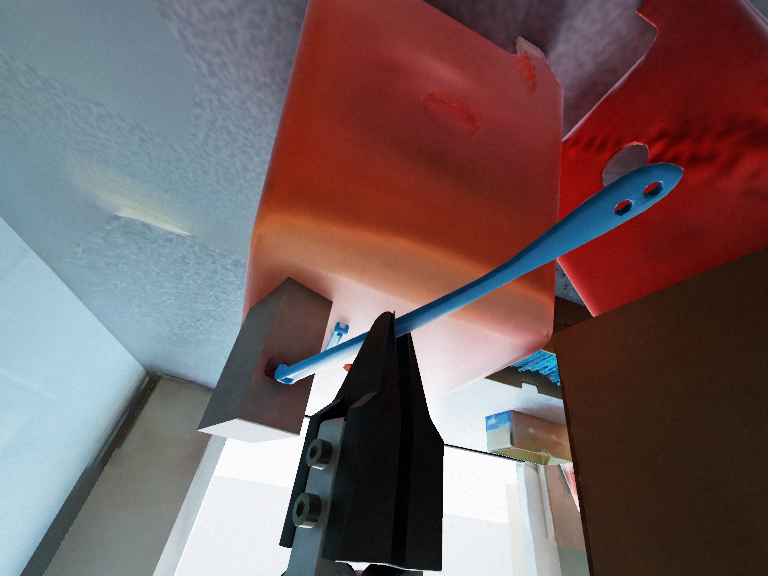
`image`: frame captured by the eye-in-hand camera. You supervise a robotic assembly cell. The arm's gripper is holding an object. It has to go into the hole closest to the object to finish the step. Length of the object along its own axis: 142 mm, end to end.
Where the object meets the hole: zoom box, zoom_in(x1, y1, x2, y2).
zoom_in(240, 340, 340, 440)
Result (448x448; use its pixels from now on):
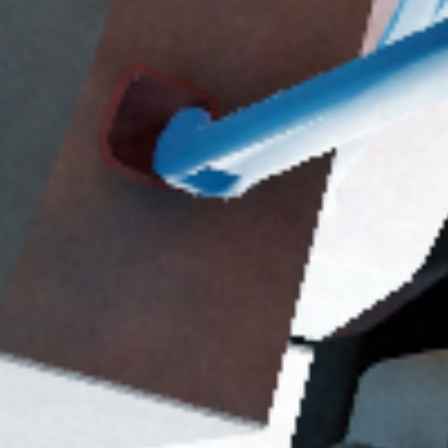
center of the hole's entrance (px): x=159, y=129
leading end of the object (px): x=188, y=164
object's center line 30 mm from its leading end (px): x=376, y=64
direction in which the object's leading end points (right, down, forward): [-0.72, 0.44, 0.54]
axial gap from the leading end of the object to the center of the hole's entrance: 1.3 mm
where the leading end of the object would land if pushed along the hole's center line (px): x=182, y=166
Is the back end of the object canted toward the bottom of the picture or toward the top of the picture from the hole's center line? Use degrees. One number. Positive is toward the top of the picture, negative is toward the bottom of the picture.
3
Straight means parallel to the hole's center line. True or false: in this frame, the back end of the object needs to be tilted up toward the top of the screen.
False
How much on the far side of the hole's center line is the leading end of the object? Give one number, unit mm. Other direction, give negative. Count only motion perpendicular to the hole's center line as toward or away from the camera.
0.8
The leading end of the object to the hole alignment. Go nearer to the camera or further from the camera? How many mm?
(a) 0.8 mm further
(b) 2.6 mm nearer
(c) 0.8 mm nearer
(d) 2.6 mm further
c
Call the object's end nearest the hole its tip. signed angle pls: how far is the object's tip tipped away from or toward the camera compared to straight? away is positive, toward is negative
-6°
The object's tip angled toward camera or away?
toward
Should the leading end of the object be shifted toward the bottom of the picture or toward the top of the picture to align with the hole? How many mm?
up, 4.2 mm
